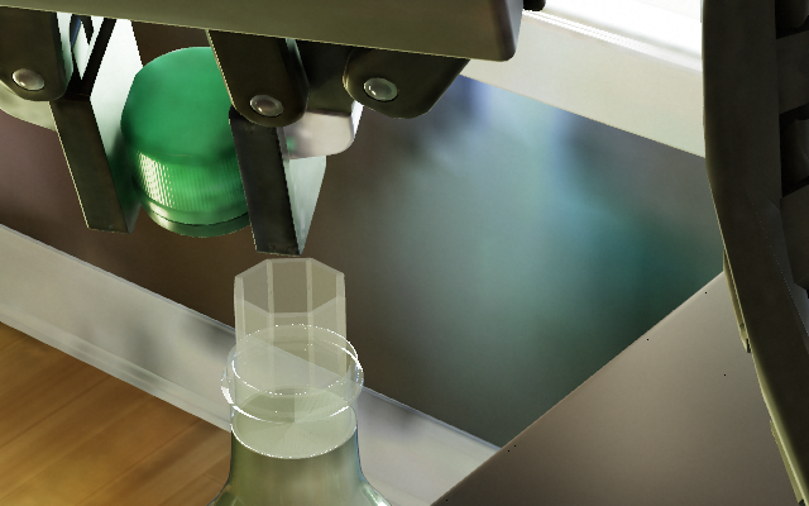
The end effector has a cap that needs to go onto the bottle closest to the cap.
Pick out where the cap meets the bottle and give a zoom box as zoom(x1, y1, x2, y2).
zoom(0, 0, 490, 490)
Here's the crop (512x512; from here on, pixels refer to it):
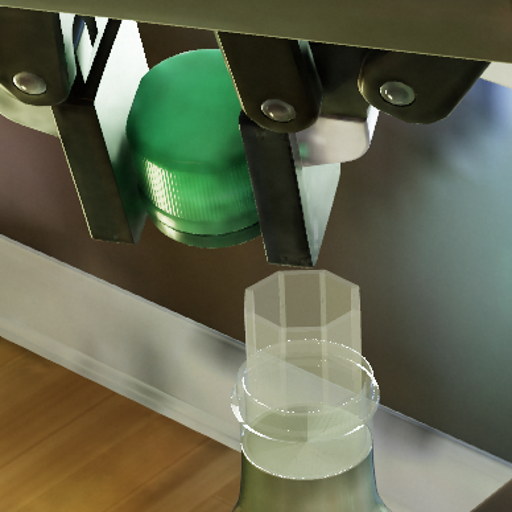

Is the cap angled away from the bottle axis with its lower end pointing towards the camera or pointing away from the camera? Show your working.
If it were straight, the cap would be seen about 61° from end-on
It's seen about 39° from end-on
Its back end leans 61 - 39 = 22° towards the camera, so its lower end points away from the camera
=> Away

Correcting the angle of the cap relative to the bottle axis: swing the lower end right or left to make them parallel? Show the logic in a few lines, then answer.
Lower end at (219, 187)
20 mm back along its center line: (203, 108)
If it were straight, that would be at (213, 78)
The difference has a component of 10.7 px left
At about 6.32 px/mm, that's 10.7 / 6.32 = 1.7 mm
Its back end leans asin(1.7 / 20) = 5° that way, so its lower end points right
=> Left
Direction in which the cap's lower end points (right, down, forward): [0.05, 0.60, 0.80]

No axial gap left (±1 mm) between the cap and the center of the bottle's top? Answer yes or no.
No
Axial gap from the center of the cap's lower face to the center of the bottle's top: 22.7 mm
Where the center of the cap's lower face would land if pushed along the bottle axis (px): (225, 304)
